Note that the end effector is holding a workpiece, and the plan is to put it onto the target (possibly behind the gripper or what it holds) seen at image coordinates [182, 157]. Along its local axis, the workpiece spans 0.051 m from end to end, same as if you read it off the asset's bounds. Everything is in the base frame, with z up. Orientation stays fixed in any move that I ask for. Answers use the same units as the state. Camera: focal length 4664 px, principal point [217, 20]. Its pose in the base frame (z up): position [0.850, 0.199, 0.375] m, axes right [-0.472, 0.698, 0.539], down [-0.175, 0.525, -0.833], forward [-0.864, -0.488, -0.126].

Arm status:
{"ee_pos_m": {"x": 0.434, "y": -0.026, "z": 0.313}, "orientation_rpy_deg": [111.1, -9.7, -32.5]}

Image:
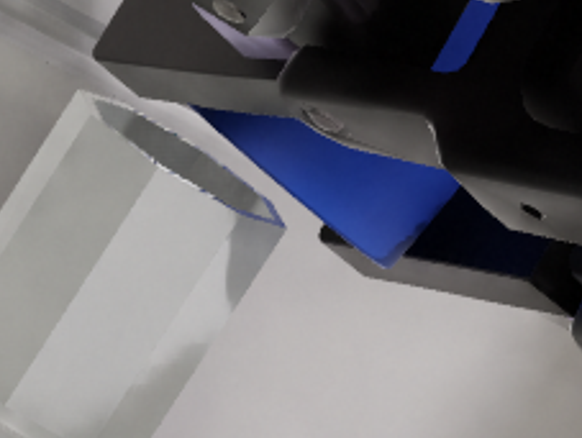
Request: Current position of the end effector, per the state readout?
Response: {"x": 0.434, "y": -0.026, "z": 0.313}

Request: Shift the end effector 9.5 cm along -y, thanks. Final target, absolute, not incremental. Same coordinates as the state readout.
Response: {"x": 0.434, "y": -0.121, "z": 0.313}

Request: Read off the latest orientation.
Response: [111.1, -9.7, -32.5]
